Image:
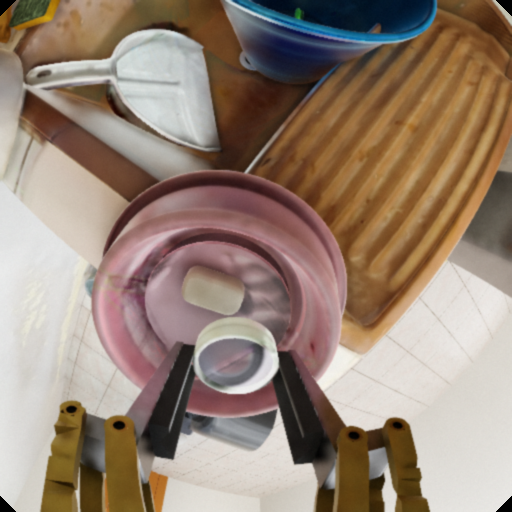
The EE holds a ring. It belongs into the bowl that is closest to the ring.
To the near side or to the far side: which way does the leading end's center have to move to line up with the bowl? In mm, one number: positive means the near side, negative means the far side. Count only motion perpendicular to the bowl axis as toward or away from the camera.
-3.8

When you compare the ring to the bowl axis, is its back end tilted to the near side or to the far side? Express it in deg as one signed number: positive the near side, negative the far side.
1

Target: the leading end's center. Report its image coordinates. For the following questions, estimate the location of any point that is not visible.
x=236, y=349

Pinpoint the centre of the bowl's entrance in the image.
x=209, y=347

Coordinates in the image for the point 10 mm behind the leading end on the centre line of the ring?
x=235, y=360

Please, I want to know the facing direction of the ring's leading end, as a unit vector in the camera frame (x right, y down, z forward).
[-0.05, -0.30, 0.95]

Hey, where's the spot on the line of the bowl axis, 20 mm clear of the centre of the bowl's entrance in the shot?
x=204, y=370

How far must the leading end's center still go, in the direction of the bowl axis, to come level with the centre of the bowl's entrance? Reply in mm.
1.7 mm

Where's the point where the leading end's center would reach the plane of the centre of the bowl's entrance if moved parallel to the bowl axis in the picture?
x=236, y=347
